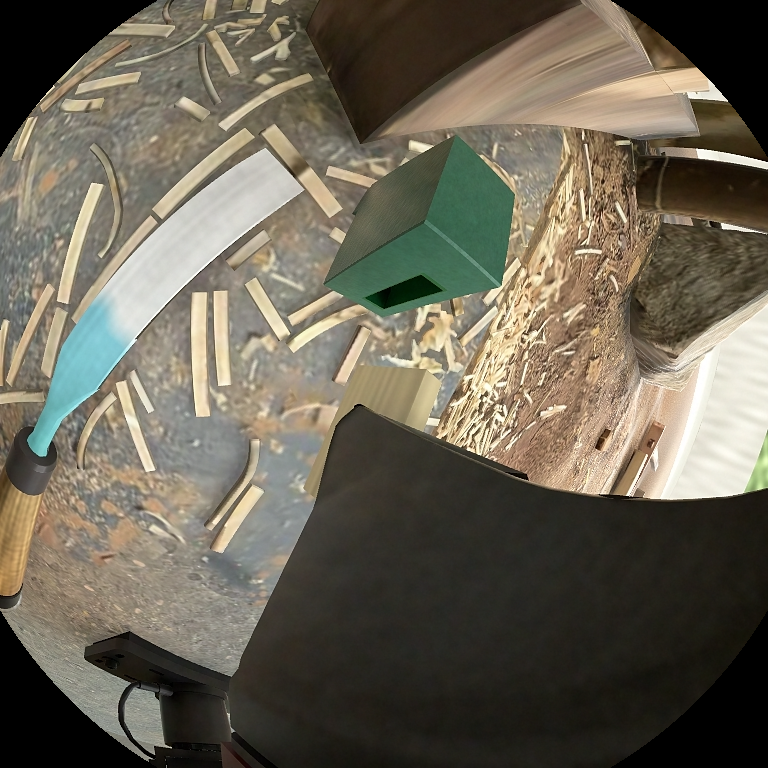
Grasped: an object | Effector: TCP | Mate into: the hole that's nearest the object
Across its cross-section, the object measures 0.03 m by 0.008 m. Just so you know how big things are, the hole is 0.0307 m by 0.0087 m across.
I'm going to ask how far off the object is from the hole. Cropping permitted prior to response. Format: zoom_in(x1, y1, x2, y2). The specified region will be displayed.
zoom_in(310, 240, 520, 450)
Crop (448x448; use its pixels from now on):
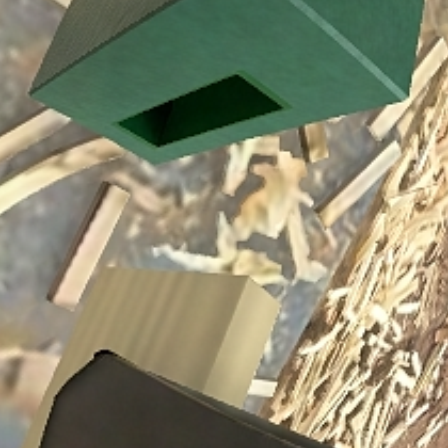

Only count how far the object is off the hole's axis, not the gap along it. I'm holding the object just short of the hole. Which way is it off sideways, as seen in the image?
Right.

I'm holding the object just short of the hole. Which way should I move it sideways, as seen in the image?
Left.

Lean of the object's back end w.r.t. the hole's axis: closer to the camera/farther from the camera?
closer

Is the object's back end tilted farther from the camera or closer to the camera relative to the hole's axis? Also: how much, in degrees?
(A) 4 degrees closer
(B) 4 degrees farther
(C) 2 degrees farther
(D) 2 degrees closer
A

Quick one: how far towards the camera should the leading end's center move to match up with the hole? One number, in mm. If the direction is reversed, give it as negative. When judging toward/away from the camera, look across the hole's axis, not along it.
3

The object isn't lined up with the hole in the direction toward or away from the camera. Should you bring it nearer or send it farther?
Nearer

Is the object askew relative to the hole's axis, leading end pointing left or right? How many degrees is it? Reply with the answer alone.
5 degrees right

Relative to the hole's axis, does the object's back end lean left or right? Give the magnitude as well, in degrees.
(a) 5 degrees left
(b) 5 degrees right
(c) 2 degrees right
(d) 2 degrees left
a

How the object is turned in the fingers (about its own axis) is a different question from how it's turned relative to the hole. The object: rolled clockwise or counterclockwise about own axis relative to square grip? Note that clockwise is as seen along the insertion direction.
clockwise

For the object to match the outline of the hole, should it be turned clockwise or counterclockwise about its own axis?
counterclockwise
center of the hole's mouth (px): [191, 115]
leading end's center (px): [184, 283]
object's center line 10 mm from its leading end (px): [156, 347]
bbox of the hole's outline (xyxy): [115, 73, 284, 147]
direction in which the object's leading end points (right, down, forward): [0.39, -0.89, 0.24]
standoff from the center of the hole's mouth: 23 mm
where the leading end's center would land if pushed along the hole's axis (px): [230, 138]
